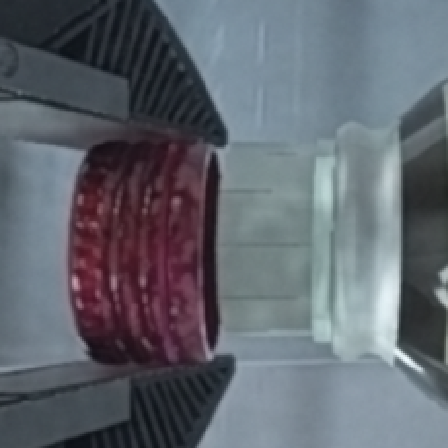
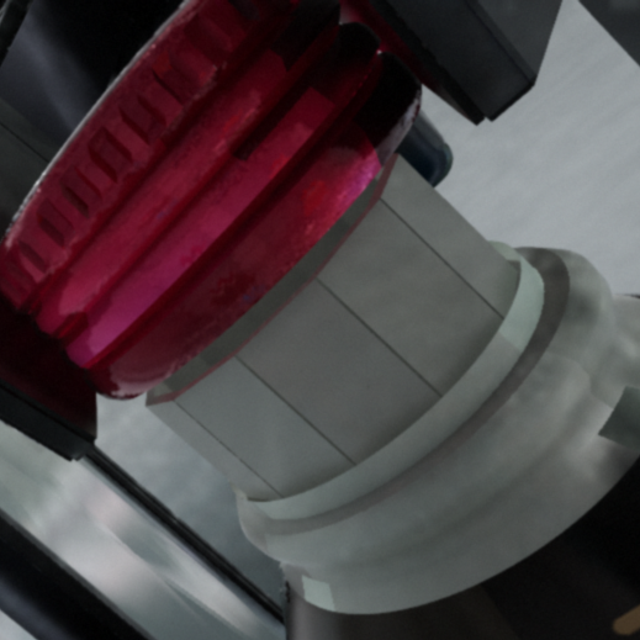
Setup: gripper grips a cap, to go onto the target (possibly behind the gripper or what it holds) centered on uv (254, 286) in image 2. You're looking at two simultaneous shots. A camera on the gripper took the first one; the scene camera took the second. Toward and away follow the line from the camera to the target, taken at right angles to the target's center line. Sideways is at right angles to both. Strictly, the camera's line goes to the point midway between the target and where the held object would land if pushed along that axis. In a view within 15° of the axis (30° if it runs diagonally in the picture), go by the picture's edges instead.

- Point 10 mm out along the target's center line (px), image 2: [184, 221]
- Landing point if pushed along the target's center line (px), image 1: [231, 251]
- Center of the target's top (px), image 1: [229, 239]
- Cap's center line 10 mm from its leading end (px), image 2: [175, 193]
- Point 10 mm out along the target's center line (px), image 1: [166, 239]

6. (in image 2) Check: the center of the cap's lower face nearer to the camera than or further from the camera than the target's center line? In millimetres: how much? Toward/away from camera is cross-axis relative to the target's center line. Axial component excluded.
3.8 mm nearer
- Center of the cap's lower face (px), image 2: [248, 264]
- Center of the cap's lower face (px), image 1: [215, 251]

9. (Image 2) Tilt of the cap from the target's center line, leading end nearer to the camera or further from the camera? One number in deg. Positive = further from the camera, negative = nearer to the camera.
-1

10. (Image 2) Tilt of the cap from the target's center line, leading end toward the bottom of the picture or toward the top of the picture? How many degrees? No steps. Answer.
1° down
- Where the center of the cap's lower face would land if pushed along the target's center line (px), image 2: [268, 282]
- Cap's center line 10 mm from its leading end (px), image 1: [152, 251]

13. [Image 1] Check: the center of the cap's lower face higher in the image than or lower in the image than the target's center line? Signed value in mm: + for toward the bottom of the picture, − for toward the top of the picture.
2.0

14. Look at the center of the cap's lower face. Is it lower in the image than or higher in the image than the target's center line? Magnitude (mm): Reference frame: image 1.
2.0 mm lower
